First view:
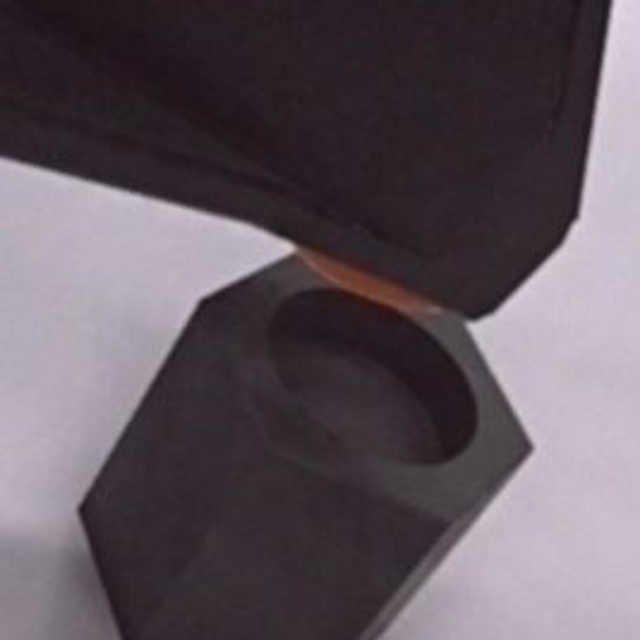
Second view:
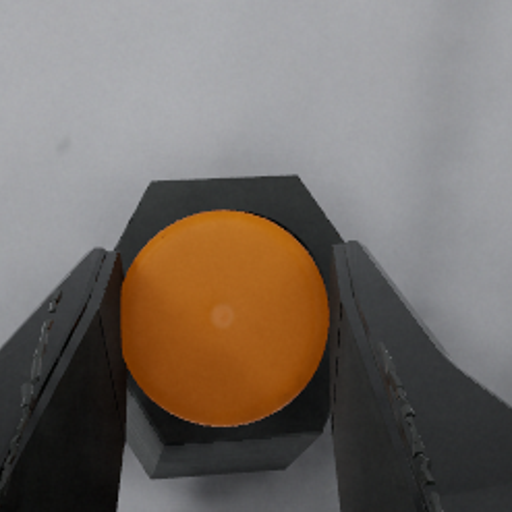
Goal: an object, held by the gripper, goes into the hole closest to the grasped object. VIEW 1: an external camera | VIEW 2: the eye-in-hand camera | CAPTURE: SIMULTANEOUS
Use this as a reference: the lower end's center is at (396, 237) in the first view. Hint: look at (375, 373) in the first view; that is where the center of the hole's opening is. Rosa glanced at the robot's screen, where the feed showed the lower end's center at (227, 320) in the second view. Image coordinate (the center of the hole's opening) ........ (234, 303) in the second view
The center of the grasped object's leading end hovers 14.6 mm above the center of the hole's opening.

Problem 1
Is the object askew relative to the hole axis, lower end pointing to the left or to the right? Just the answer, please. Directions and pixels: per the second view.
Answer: Right
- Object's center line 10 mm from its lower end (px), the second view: (222, 316)
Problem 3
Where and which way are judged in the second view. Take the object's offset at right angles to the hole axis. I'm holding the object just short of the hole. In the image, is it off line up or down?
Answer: down
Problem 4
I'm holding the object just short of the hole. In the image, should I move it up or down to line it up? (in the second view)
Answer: up
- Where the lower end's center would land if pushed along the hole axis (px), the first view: (321, 350)
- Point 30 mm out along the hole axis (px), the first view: (545, 131)
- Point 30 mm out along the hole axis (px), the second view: (265, 231)
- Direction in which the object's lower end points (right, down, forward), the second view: [0.00, 0.24, 0.97]
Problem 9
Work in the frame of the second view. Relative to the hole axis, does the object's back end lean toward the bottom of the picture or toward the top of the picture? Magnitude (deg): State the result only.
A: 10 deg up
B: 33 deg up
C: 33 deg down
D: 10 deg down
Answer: D
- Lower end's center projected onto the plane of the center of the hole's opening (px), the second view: (215, 348)
